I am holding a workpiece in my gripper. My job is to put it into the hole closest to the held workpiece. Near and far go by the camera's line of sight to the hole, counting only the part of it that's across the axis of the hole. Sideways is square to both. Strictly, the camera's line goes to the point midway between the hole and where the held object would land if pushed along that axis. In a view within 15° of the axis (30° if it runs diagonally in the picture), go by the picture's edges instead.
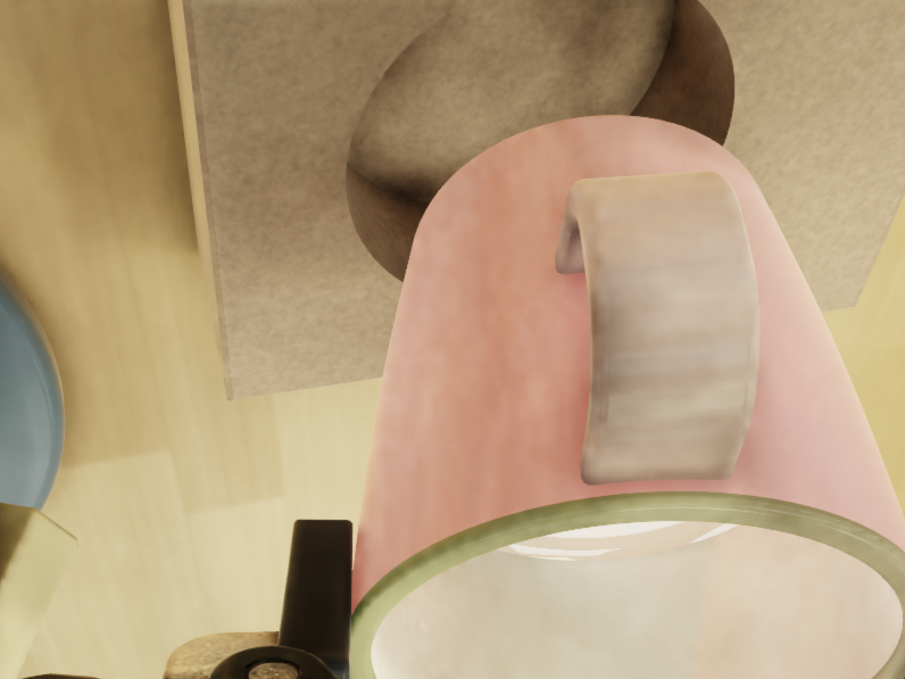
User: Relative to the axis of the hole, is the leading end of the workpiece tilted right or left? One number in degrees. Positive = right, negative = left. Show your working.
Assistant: Leading end at (585, 250)
50 mm back along its center line: (616, 545)
If it were straight, that would be at (711, 525)
The difference has a component of 94.5 px left
At about 8.45 px/mm, that's 94.5 / 8.45 = 11.2 mm
Its tail end leans asin(11.2 / 50) = 13° that way, so its leading end points right
So: 13

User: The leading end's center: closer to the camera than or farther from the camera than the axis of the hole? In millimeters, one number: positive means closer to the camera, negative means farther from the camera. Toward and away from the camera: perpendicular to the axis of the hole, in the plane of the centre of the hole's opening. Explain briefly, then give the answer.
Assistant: Leading end at (585, 250), hole at (540, 154)
Gap along the axis ≈ 21.4 mm
Pushed straight in, it lands at (542, 157)
Its miss has a component of 3.1 px farther from the camera
Scale that way ≈ 4.97 px/mm
Offset = 3.1 / 4.97 = 0.6 mm
So: -0.6

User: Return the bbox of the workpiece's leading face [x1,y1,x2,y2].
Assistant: [412, 108, 764, 363]

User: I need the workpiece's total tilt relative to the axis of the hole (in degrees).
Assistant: 13°
